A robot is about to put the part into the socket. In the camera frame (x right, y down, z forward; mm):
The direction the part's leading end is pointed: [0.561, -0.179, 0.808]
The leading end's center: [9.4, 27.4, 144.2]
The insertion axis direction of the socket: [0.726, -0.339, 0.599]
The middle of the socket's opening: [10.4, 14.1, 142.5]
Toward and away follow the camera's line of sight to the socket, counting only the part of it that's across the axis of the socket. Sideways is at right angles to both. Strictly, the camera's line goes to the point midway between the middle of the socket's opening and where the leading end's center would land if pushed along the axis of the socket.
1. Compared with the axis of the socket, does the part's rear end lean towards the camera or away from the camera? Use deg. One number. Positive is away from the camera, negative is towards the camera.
-18
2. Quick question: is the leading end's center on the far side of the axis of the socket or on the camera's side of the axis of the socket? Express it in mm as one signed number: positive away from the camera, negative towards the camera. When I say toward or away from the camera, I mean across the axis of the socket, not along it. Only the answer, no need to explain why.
+7.5
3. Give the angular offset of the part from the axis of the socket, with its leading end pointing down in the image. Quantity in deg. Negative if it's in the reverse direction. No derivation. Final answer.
+1
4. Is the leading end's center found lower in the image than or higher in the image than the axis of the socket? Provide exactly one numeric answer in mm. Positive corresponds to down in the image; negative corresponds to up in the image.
+10.4
